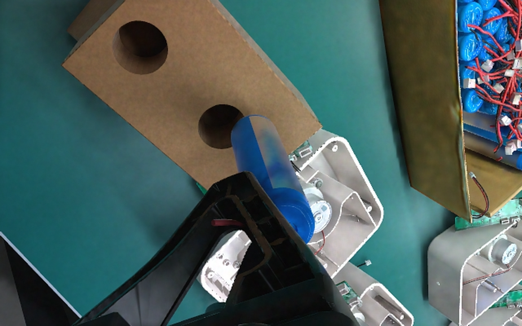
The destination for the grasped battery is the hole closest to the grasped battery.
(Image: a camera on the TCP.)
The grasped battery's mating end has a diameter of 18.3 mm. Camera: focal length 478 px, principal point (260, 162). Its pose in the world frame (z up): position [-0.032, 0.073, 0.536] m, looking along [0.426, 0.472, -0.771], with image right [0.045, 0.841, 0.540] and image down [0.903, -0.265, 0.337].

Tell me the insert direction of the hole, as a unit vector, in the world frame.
[-0.06, 0.41, -0.91]

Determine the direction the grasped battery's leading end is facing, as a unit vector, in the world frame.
[-0.05, 0.41, -0.91]

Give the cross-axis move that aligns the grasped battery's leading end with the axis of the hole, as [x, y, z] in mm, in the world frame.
[-0.7, -10.5, -4.7]

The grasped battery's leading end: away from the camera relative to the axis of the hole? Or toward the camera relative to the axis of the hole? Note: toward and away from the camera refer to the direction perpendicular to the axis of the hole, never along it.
away

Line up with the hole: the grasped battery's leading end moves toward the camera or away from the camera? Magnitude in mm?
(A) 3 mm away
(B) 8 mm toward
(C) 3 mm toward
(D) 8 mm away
C

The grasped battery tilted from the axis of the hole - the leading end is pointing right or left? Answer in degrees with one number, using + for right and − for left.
0.2

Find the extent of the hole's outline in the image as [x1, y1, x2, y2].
[197, 104, 246, 149]

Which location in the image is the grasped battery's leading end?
(253, 135)

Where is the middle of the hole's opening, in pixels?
(222, 127)

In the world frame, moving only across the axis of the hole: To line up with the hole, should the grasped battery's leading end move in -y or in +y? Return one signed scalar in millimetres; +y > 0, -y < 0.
-11

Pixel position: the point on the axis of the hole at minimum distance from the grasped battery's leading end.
(224, 136)

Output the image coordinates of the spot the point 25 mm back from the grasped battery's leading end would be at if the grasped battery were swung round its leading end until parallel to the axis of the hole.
(263, 164)

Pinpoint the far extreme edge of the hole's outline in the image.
(228, 148)

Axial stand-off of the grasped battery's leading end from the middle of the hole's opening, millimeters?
9 mm

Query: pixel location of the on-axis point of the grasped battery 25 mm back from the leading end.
(262, 164)

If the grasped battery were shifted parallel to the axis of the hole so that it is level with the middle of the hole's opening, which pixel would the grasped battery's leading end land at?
(250, 126)
